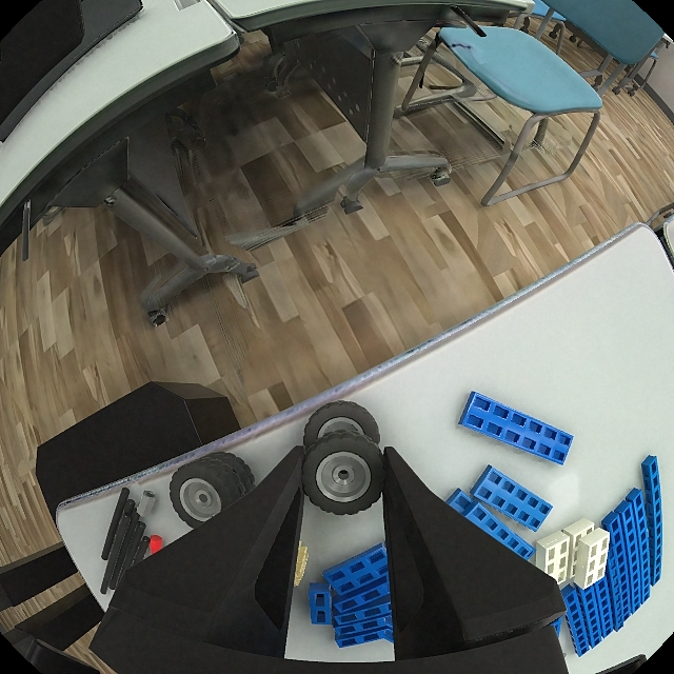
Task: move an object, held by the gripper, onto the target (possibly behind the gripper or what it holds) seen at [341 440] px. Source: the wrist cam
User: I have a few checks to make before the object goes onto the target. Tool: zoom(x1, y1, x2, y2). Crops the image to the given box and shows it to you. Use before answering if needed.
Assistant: zoom(260, 370, 450, 560)
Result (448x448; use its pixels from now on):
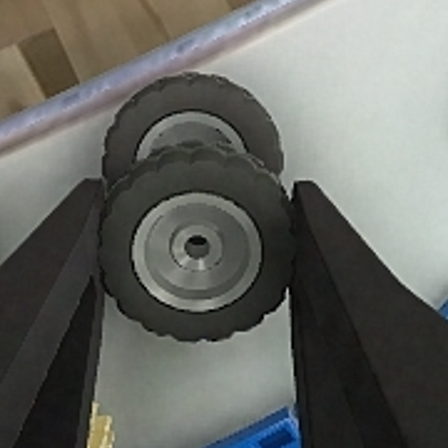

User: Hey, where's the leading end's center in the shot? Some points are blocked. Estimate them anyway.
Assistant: (198, 228)

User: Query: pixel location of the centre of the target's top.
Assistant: (191, 167)

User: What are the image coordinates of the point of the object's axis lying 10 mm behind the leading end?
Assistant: (197, 246)

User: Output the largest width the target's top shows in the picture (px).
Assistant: 179 px

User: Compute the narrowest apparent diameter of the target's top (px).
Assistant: 171 px

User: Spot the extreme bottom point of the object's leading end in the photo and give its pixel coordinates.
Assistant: (198, 311)

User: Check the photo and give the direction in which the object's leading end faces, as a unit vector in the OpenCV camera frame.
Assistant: [0.04, 0.14, 0.99]

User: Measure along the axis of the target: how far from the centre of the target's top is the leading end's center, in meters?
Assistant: Can't tell exactly from nearly end-on: probably 0.0000 to 0.0070 m. A side view would settle it.

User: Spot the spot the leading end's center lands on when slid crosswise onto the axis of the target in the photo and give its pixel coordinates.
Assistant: (191, 170)

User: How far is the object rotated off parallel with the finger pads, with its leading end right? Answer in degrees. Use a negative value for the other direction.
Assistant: 0

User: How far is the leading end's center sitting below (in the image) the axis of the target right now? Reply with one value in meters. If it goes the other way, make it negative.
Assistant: 0.0097

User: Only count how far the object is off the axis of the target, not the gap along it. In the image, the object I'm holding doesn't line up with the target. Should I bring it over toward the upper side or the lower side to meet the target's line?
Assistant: upper

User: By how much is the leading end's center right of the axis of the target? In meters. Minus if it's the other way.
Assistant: 0.0012
